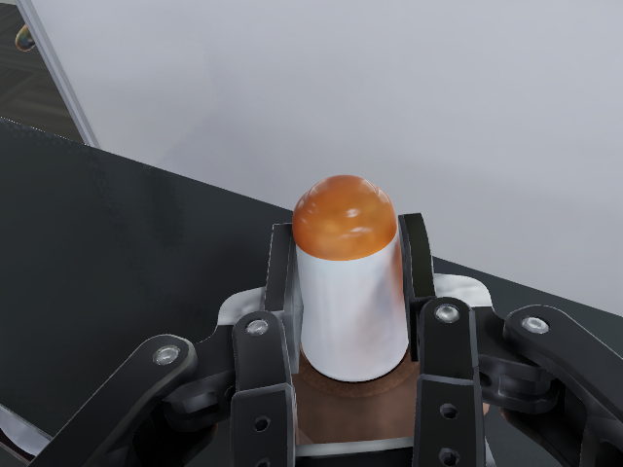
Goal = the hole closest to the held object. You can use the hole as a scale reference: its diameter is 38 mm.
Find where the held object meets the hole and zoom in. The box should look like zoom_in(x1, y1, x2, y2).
zoom_in(190, 50, 570, 430)
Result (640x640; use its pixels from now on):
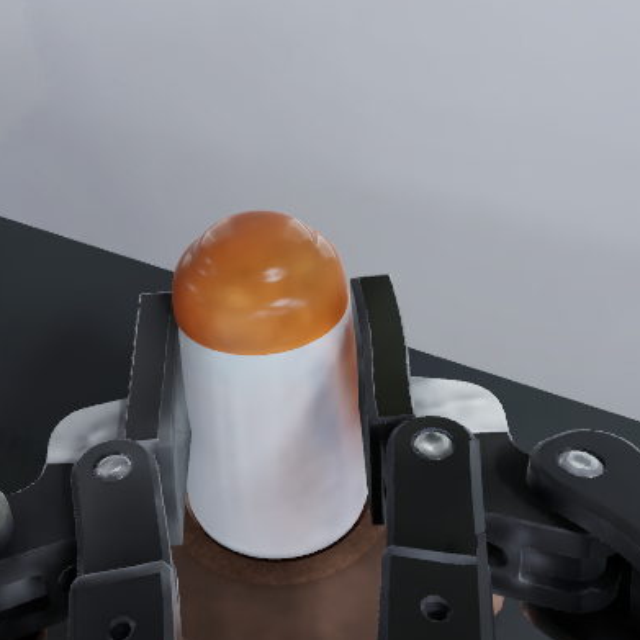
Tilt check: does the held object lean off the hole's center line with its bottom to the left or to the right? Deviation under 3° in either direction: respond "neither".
neither
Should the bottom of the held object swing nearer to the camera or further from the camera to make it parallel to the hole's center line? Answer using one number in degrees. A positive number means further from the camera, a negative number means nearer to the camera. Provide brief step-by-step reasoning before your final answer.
If it were straight, the held object would be seen about 33° from end-on
It's seen about 43° from end-on
Its tail end leans 43 - 33 = 10° further from the camera, so its bottom points nearer to the camera
Final answer: 10
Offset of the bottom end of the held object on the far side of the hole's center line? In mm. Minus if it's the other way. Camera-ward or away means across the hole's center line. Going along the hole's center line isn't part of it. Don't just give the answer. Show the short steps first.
Bottom at (278, 497), hole at (277, 477)
Gap along the axis ≈ 4.1 mm
Pushed straight in, it lands at (279, 508)
Its miss has a component of 31.7 px nearer to the camera
Scale that way ≈ 4.28 px/mm
Offset = 31.7 / 4.28 = 7.4 mm
Final answer: -7.4
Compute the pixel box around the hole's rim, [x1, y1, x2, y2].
[182, 403, 372, 562]
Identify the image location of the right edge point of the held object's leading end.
(362, 490)
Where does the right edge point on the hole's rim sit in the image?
(373, 470)
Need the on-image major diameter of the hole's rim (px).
191 px
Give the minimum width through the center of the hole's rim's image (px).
159 px
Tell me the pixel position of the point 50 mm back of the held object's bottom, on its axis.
(258, 283)
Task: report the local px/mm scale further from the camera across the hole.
4.2
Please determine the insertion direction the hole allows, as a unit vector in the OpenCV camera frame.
[0.10, 0.69, 0.71]
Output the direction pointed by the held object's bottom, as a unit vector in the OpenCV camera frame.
[0.11, 0.80, 0.58]
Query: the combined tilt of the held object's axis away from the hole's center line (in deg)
10°
